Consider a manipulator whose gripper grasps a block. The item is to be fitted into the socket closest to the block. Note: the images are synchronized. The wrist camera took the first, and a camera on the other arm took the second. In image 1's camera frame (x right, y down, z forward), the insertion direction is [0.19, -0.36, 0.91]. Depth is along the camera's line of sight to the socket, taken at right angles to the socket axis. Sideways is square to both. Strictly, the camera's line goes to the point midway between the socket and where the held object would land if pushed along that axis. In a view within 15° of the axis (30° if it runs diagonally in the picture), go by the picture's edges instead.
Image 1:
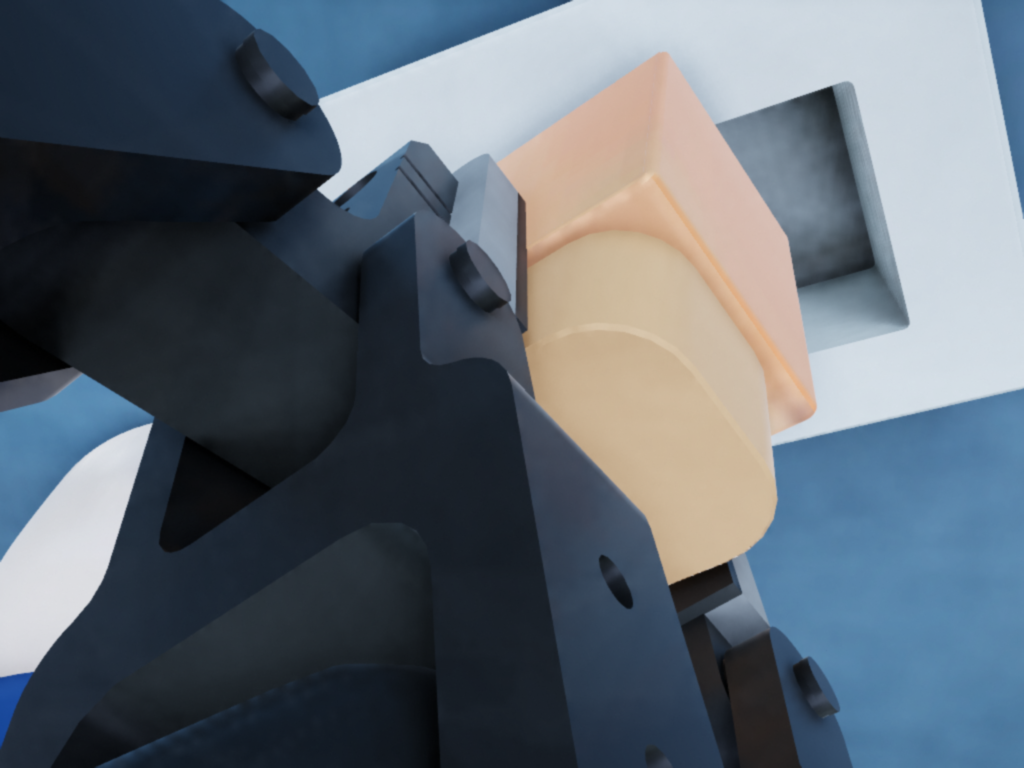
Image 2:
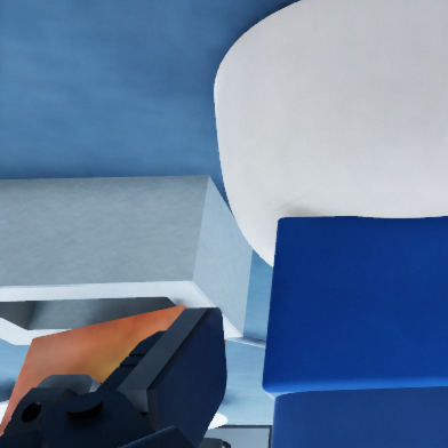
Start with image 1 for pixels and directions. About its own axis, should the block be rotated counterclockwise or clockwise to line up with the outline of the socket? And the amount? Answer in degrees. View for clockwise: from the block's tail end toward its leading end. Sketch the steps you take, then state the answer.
Across its leading end, its midline runs from (468, 182) to (597, 347)
Matched to the socket, that would run from (493, 169) to (572, 356)
So it's rolled about 15° counterclockwise
Answer: 15° clockwise
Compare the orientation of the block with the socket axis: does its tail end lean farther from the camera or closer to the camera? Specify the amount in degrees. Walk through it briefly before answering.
Leading end at (535, 268)
10 mm back along its center line: (525, 302)
If it were straight, that would be at (522, 287)
The difference has a component of 13.4 px farther from the camera
At about 7.21 px/mm, that's 13.4 / 7.21 = 1.9 mm
Its tail end leans asin(1.9 / 10) = 11° that way, so its leading end points closer to the camera
Answer: 11° farther
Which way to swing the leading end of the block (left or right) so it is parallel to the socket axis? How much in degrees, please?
7° right
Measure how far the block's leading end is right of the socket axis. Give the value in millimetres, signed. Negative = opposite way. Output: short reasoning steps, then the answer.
Leading end at (535, 268), socket at (646, 277)
Gap along the axis ≈ 8.1 mm
Pushed straight in, it lands at (544, 254)
Its miss has a component of 101.7 px left
Scale that way ≈ 6.8 px/mm
Offset = 101.7 / 6.8 = 15.0 mm
Answer: -15.0
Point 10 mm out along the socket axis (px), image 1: (641, 296)
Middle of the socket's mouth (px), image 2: (92, 314)
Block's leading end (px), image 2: (132, 340)
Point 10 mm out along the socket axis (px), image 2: (86, 340)
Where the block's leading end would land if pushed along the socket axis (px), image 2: (136, 319)
